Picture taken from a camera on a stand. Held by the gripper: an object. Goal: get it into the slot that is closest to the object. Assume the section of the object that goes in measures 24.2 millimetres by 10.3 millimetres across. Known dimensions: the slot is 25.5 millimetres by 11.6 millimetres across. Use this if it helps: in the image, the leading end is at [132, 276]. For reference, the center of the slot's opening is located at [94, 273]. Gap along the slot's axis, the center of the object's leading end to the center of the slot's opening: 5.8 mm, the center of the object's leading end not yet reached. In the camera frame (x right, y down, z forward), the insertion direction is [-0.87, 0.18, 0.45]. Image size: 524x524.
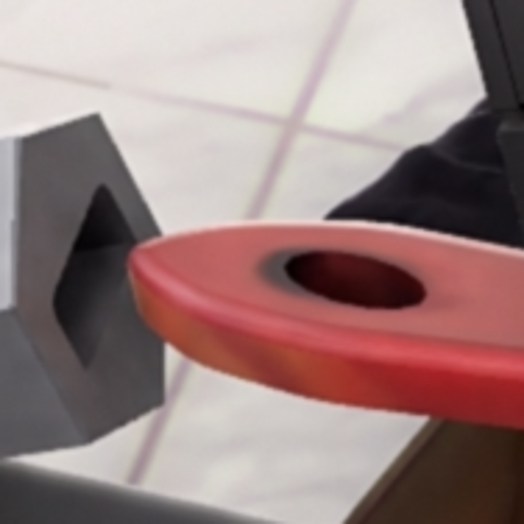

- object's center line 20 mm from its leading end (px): [282, 299]
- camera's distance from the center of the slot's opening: 44.4 cm
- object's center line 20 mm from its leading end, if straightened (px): [277, 250]
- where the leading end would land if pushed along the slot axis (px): [92, 283]

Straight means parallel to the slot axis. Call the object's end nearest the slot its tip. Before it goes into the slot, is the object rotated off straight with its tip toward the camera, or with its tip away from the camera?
It's rotated with its tip toward the camera.

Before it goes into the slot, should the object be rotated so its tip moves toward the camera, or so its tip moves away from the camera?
It should be rotated so its tip moves away from the camera.

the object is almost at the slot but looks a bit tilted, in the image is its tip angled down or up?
its tip is angled up.

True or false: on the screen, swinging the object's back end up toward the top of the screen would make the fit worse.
False

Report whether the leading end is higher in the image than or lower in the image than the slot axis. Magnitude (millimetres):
lower, 1 mm

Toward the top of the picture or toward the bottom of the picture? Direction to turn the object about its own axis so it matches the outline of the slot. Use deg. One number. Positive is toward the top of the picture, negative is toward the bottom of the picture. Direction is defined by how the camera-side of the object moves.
-2

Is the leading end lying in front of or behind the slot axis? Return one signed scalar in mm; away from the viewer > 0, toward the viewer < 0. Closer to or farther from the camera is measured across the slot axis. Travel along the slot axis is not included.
-1
